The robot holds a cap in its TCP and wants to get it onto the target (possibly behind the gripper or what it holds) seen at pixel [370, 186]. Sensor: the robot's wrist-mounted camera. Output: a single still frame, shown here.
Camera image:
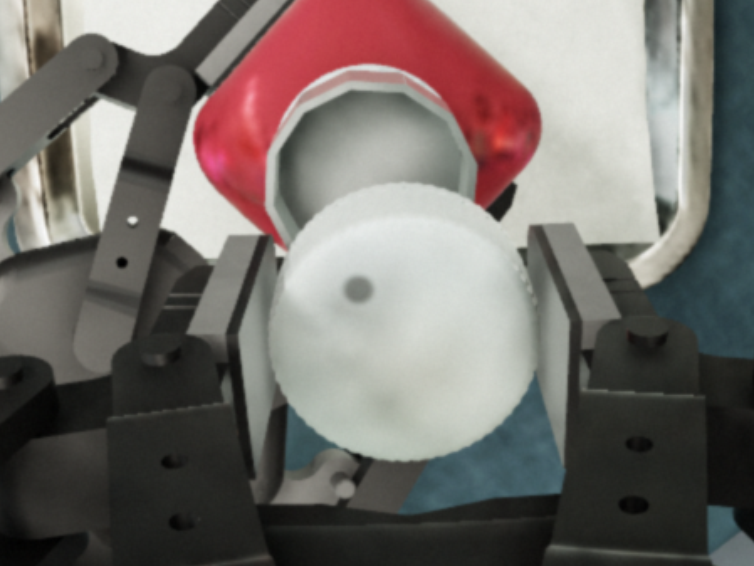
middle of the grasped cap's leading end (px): (402, 302)
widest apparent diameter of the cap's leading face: 252 px
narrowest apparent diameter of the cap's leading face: 231 px
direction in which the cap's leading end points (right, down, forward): [-0.03, -0.21, 0.98]
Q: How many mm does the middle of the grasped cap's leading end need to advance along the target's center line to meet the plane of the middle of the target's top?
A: Unclear when looking along the axis: roughly 1 to 18 mm. A look from the side would settle it.
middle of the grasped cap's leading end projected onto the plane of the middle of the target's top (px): (401, 290)
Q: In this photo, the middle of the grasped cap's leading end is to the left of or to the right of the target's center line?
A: right
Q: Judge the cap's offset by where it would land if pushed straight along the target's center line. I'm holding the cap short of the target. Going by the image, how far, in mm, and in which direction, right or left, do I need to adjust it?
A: 3.7 mm, left
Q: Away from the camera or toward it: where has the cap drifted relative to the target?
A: Away from it
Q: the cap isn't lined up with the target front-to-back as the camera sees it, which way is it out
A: back, away from the camera
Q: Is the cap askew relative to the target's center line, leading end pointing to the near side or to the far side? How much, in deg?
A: 1° to the near side
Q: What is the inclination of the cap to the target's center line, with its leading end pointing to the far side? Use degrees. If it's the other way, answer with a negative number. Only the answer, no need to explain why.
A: -1
